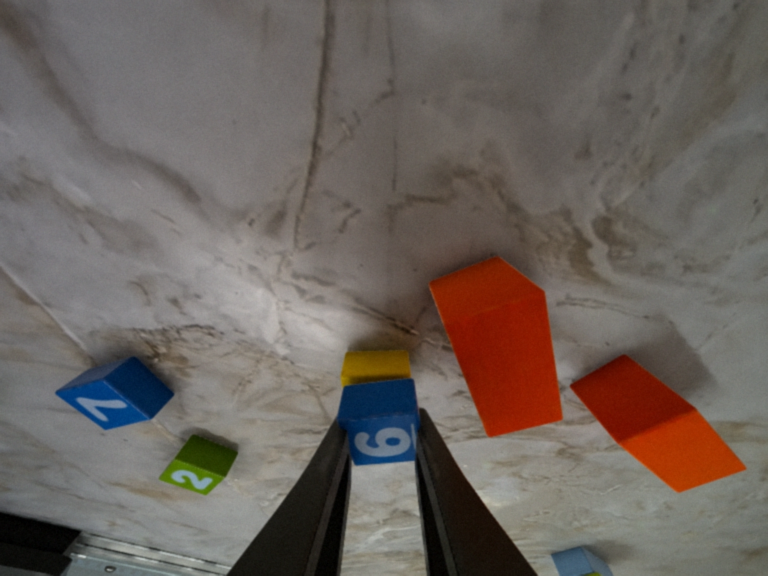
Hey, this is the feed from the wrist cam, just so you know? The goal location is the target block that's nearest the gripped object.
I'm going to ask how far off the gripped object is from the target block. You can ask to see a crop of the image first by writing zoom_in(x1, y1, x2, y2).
zoom_in(310, 330, 470, 490)
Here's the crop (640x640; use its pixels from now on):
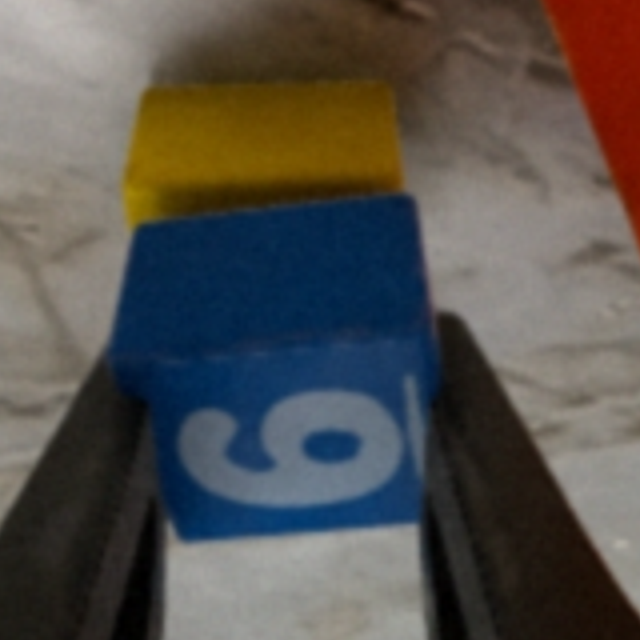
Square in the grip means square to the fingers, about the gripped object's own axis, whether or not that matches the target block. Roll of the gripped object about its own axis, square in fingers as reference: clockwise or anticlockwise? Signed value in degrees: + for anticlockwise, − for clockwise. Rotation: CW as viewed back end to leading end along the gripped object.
+9
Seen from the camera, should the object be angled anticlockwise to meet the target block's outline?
No
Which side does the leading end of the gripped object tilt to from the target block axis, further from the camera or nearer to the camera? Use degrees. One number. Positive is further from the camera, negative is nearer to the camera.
+1
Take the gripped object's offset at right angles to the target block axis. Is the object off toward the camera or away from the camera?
toward the camera
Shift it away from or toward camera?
Away
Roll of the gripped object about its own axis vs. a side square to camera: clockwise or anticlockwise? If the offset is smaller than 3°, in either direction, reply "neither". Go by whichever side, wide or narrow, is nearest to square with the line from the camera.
anticlockwise
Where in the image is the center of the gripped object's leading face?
(295, 298)
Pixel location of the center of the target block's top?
(267, 279)
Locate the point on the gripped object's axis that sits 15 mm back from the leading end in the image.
(292, 448)
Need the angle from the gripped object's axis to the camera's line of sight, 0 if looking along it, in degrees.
52°
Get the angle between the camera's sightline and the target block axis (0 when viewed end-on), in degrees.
52°
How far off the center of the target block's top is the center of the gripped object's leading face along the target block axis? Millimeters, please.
3 mm
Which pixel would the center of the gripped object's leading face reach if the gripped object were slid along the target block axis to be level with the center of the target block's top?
(295, 269)
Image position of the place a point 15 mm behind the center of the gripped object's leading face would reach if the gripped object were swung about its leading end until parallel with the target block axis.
(295, 450)
